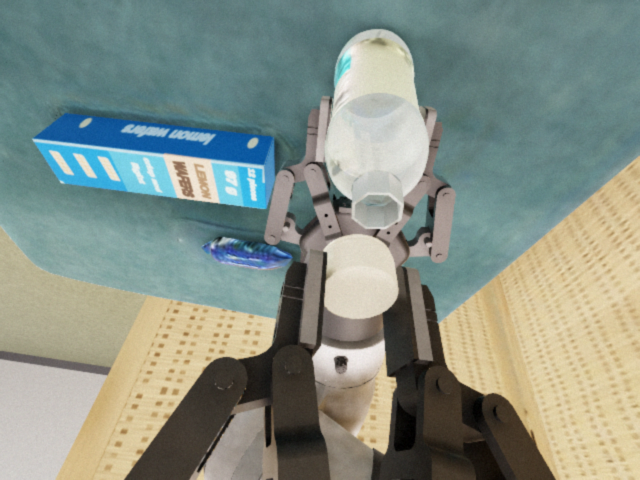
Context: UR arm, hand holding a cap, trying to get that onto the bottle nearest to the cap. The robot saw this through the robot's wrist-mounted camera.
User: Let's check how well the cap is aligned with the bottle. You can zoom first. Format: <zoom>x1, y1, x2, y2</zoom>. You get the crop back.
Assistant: <zoom>240, 170, 430, 360</zoom>
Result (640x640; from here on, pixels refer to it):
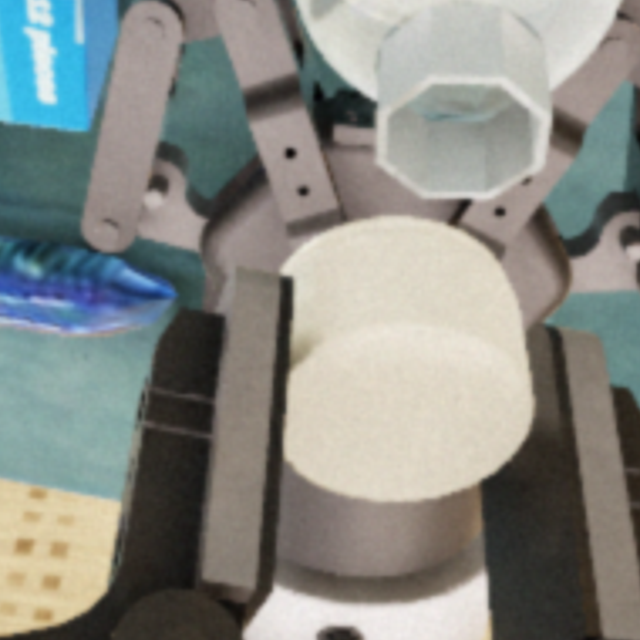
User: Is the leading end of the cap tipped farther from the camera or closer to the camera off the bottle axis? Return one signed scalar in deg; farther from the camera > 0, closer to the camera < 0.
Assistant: +9
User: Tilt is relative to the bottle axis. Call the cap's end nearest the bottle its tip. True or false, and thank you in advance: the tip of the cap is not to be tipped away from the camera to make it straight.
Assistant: True
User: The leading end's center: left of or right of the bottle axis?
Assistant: left
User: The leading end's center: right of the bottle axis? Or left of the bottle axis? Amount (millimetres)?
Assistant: left, 9.6 mm
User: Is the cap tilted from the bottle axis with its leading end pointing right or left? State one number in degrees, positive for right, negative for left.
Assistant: -5
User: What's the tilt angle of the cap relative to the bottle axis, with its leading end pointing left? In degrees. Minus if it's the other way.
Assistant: +5
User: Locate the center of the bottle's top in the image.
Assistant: (461, 141)
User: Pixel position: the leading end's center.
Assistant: (388, 307)
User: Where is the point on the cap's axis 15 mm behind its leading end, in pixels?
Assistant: (397, 398)
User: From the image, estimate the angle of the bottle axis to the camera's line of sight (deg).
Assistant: 44°
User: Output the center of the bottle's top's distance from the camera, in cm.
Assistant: 15.8 cm
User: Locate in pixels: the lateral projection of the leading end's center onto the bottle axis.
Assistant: (466, 306)
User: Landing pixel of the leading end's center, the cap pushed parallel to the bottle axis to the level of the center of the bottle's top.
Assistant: (392, 144)
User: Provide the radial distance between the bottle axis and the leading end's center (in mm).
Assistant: 9.6 mm
